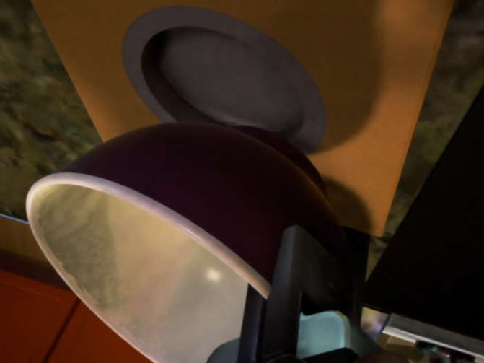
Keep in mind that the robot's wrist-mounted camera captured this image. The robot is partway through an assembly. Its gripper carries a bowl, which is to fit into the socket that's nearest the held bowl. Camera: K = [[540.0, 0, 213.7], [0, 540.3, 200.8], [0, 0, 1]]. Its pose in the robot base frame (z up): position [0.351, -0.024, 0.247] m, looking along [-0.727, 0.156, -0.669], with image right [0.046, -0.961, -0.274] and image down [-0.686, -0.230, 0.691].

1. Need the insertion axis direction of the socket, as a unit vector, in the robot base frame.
[0.27, -0.13, -0.95]
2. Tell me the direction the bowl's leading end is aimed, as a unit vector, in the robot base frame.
[0.11, -0.28, -0.95]
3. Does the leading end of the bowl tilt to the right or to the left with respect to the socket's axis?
right
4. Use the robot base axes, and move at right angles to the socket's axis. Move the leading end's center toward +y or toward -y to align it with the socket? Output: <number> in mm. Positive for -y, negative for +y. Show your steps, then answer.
Move to the right ≈ -29.8 mm, along [-0.27, -0.96, 0.06]
Move further from the camera ≈ 0.3 mm, along [-0.92, 0.24, -0.30]
y: -29.8 × -0.96 + 0.3 × 0.24 = 28.7 mm
Final answer: -28.7
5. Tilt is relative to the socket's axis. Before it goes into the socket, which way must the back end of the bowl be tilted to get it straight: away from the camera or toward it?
The back end must be tilted 7° away from the camera.
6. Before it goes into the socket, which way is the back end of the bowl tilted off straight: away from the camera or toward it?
The back end is tilted 7° toward the camera.
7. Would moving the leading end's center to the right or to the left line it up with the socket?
left
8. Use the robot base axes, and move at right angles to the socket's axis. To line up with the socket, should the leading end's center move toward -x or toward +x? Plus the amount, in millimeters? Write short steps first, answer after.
Move to the right ≈ -29.8 mm, along [-0.27, -0.96, 0.06]
Move further from the camera ≈ 0.3 mm, along [-0.92, 0.24, -0.30]
x: -29.8 × -0.27 + 0.3 × -0.92 = 7.8 mm
Final answer: +x, 7.8 mm
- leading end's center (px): (265, 180)
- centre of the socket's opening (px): (220, 96)
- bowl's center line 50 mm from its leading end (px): (191, 279)
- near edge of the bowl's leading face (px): (290, 142)
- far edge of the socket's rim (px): (204, 138)
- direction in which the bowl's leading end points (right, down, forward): [0.53, -0.67, 0.51]
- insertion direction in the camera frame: [0.40, -0.82, 0.42]
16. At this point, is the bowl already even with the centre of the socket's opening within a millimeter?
no
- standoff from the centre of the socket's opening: 24.9 mm
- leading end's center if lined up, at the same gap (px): (193, 145)
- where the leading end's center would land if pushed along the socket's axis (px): (287, 130)
